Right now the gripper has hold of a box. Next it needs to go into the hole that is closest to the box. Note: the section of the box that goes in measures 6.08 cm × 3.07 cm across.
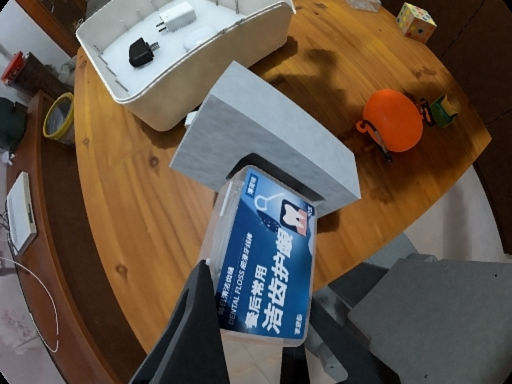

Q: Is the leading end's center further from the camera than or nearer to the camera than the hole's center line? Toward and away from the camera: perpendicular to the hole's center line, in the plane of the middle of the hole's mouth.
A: further
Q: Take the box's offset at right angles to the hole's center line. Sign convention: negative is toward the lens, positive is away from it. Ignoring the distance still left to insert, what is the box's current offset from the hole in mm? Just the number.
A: 2.6
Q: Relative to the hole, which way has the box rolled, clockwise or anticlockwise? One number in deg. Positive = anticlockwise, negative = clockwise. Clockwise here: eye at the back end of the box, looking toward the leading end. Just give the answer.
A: 0
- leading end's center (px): (270, 192)
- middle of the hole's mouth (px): (276, 189)
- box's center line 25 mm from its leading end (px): (264, 226)
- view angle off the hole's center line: 53 degrees
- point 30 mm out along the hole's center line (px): (270, 230)
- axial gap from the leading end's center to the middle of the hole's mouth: 1.6 mm
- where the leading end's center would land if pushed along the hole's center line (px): (270, 190)
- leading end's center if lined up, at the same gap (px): (276, 191)
